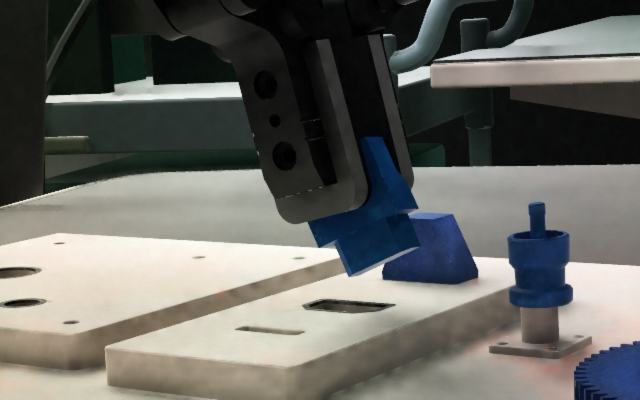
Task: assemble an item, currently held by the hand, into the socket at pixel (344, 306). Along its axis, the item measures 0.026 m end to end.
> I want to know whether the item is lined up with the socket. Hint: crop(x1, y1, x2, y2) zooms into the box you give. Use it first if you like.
crop(230, 140, 470, 380)
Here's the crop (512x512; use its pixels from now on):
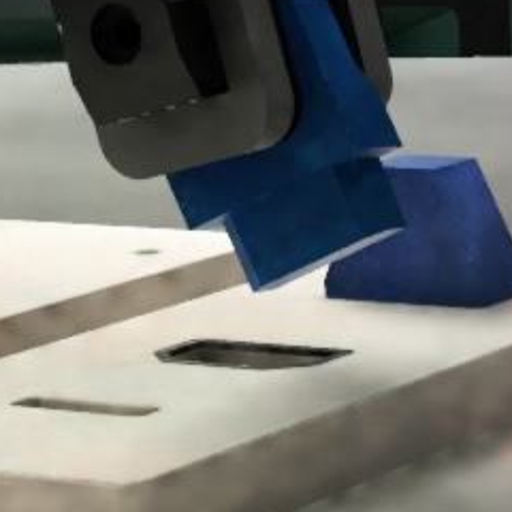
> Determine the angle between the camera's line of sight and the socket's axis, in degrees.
78.9
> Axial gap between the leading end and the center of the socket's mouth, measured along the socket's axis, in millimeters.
11 mm
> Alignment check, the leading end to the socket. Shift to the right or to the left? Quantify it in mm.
9 mm left
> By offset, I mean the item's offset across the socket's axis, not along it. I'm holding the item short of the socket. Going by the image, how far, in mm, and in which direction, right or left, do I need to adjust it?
9 mm, left
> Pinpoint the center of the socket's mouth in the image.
(244, 355)
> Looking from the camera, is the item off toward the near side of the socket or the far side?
Near side
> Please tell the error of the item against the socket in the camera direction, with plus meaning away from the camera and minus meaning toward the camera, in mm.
-9 mm
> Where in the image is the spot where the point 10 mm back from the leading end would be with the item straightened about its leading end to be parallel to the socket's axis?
(321, 167)
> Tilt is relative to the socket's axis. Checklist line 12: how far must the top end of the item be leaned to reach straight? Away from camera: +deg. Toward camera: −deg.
-14.7°
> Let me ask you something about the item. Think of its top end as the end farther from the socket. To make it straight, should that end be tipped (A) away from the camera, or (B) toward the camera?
B
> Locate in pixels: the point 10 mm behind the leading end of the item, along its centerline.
(288, 175)
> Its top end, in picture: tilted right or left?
left
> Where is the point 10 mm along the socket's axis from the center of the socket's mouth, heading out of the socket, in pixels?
(239, 264)
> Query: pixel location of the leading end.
(326, 261)
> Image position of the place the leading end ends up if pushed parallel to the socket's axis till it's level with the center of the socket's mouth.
(331, 367)
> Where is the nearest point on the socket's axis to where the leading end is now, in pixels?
(238, 251)
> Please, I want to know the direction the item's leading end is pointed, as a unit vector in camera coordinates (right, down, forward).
[0.39, 0.91, -0.13]
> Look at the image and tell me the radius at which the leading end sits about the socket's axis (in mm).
13
